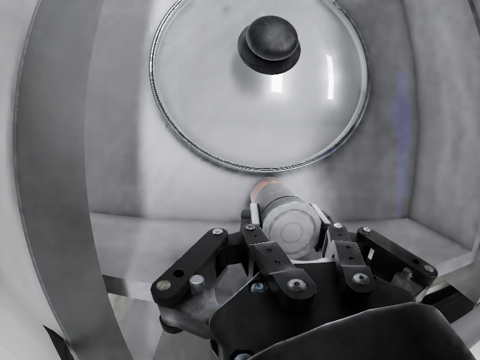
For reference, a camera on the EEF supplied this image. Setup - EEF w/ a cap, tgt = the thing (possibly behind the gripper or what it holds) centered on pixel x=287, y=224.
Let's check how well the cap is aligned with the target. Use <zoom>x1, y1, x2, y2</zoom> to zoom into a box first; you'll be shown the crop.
<zoom>230, 160, 340, 270</zoom>
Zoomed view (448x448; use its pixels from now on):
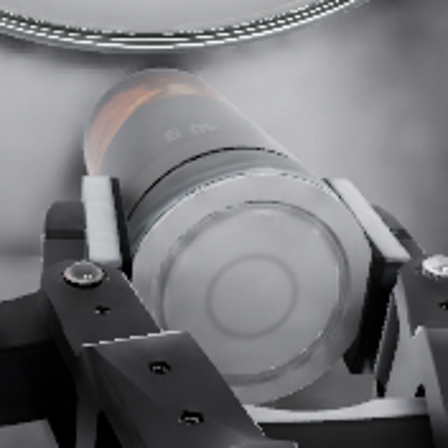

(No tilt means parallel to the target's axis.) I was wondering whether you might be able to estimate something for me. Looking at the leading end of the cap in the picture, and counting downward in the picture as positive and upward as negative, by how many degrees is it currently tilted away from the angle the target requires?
-3°

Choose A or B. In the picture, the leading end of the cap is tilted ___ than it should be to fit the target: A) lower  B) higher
B

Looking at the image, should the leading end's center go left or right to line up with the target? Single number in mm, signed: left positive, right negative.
0

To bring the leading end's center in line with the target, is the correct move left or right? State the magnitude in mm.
0 mm
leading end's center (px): x=235, y=264
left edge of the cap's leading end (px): x=115, y=267
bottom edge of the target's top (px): x=225, y=366
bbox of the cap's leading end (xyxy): [116, 149, 348, 367]
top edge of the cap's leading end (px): x=243, y=149
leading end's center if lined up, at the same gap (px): x=236, y=265
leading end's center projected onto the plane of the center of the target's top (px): x=232, y=259
